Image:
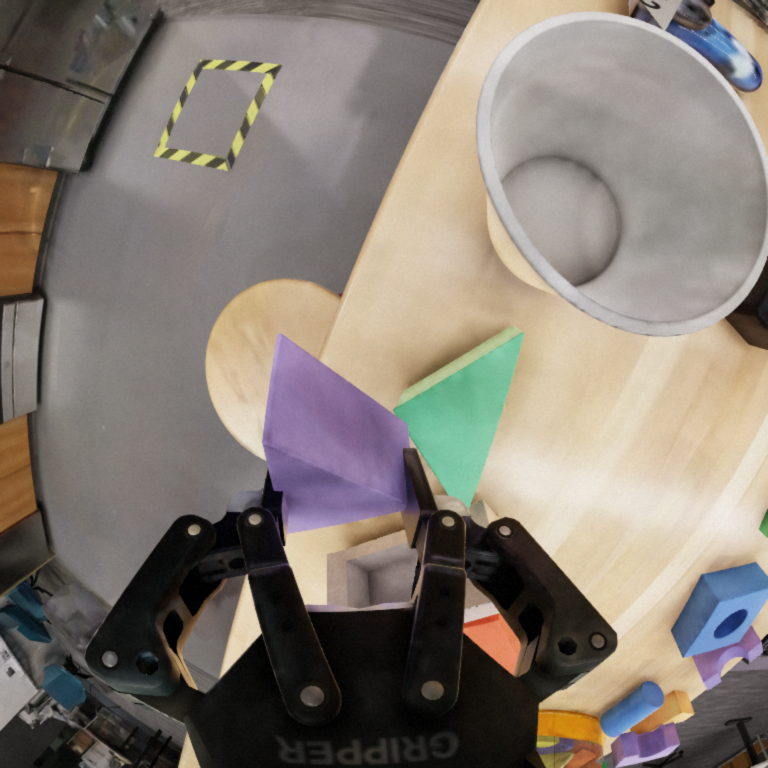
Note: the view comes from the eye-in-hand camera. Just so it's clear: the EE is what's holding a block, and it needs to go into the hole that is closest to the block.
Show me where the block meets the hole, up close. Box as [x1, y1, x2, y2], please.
[120, 348, 540, 768]
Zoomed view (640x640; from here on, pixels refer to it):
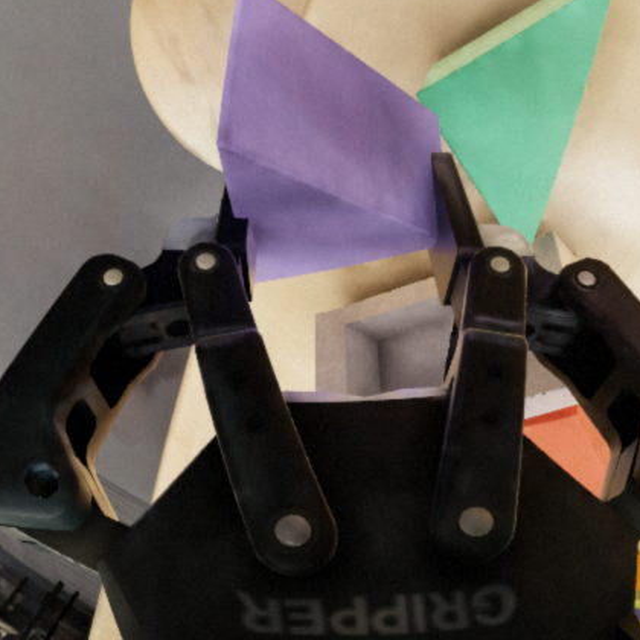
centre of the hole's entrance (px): [424, 345]
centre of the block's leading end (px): [339, 207]
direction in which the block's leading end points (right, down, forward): [0.57, 0.44, 0.69]
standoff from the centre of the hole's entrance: 75 mm
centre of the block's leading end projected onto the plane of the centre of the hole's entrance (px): [456, 291]

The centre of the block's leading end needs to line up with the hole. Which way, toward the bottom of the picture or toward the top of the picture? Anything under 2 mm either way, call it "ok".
down

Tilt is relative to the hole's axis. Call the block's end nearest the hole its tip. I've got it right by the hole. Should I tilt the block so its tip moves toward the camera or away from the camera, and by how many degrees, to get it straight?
Tip toward the camera, 5°

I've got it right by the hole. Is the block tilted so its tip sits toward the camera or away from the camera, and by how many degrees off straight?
Tip away from the camera, 5°

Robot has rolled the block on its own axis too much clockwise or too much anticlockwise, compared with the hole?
clockwise
